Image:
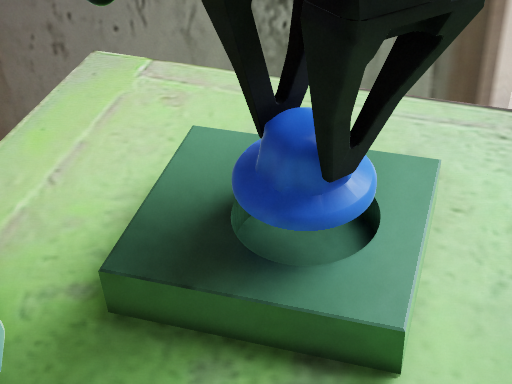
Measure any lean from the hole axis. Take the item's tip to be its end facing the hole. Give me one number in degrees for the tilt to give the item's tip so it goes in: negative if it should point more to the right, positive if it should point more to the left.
-1.9°
